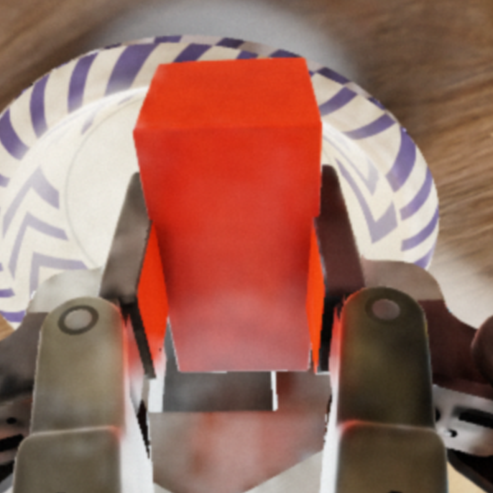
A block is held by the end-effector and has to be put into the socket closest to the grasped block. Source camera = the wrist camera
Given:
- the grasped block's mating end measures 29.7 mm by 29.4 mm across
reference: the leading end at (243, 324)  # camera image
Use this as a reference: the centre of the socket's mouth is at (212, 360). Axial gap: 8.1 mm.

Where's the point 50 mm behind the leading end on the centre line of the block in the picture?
(231, 137)
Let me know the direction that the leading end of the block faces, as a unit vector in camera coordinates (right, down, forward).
[0.08, 0.70, 0.71]
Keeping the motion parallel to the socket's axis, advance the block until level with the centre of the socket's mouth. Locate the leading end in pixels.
(244, 346)
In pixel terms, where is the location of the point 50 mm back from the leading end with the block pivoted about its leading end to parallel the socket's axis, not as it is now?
(234, 140)
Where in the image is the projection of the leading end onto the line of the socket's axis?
(210, 339)
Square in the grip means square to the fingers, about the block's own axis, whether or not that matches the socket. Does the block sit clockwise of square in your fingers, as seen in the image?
Yes
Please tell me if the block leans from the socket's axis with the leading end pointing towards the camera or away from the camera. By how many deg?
Towards, 1°
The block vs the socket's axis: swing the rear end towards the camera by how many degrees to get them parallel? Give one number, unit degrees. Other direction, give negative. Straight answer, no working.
1
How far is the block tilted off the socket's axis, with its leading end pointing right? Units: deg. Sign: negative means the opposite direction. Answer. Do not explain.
1
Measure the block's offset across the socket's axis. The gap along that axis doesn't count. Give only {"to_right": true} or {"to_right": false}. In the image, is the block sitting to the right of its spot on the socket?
{"to_right": true}
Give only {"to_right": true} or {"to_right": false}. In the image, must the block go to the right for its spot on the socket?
{"to_right": false}
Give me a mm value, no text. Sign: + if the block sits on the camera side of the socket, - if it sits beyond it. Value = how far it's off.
-4
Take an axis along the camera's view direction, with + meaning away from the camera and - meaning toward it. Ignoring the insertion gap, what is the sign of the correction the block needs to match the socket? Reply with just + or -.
-
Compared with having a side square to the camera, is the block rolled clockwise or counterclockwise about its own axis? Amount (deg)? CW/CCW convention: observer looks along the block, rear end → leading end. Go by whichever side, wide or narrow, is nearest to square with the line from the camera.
Clockwise, 4°
